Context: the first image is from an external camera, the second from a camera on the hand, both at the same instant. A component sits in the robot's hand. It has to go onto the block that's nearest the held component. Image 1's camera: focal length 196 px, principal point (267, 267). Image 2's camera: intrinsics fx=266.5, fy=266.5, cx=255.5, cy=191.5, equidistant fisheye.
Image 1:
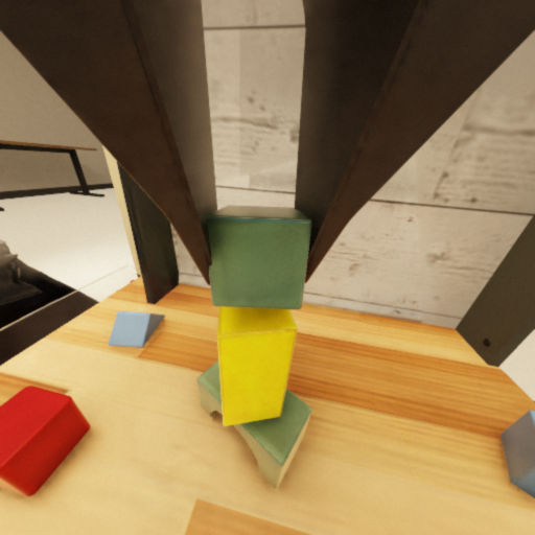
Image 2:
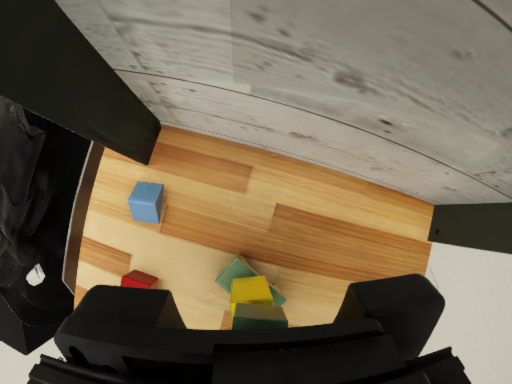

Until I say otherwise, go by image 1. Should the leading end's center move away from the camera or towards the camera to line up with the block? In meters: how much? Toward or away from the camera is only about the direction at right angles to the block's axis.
0.0002 m towards

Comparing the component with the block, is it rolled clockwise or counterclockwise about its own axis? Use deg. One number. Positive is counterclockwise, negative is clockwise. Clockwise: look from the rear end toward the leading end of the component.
-12

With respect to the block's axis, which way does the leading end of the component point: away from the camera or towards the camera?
Towards

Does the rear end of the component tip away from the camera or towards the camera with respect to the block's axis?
Away

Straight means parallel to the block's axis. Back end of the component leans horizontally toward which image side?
Left
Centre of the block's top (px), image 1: (254, 305)
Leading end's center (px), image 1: (259, 287)
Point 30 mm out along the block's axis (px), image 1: (257, 235)
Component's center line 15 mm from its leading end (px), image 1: (260, 251)
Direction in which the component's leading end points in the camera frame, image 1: [-0.03, 0.92, 0.39]
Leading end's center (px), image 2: (256, 325)
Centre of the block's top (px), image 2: (253, 319)
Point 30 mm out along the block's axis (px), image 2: (255, 341)
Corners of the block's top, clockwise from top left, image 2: (229, 302), (272, 297), (276, 335), (234, 340)
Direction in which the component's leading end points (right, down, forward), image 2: [-0.03, 0.14, 0.99]
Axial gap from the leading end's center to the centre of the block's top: 0.0088 m
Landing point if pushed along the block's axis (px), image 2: (255, 319)
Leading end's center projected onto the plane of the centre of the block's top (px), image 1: (258, 305)
